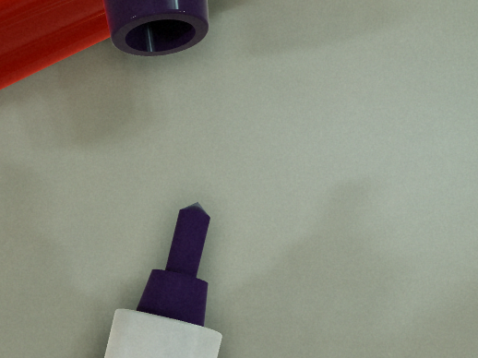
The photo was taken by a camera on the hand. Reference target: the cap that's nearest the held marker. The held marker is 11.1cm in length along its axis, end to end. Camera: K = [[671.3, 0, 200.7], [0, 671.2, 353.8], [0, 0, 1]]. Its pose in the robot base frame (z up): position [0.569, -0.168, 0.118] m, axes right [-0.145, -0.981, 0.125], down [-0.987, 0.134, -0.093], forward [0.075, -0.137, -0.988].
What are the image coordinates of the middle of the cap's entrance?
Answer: (160, 36)
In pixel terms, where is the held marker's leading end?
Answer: (197, 201)
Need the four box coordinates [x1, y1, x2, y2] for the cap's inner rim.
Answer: [125, 19, 195, 51]
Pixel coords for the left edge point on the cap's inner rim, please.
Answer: (125, 41)
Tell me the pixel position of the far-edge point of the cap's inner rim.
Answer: (162, 51)
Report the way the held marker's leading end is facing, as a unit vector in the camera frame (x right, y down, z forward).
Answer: [0.23, -0.97, 0.01]
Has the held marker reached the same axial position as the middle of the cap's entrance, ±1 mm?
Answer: no
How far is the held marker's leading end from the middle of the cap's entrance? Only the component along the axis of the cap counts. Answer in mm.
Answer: 27.0 mm
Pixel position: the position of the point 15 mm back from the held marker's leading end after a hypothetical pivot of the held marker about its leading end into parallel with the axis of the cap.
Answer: (210, 297)
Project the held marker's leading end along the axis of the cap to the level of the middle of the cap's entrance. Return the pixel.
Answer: (174, 26)
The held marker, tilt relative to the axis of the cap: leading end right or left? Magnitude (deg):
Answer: 21 degrees right
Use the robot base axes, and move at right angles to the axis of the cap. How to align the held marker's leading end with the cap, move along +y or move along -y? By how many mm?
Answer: 1.9 mm +y
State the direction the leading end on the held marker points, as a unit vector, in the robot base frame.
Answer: [0.93, -0.36, 0.11]
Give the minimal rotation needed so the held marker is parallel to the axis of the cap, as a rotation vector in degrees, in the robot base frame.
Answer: [-2, 0, 21]
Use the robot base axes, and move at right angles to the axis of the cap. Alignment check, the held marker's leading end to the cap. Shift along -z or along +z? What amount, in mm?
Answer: 3.1 mm -z
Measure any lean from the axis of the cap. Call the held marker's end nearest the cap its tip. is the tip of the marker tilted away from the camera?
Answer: yes
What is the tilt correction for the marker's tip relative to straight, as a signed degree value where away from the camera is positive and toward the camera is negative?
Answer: -3°
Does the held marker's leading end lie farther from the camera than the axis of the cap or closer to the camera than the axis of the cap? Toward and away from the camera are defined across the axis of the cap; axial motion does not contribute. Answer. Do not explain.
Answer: closer
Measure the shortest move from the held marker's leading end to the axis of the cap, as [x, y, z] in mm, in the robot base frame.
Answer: [0.4, 1.9, -3.1]
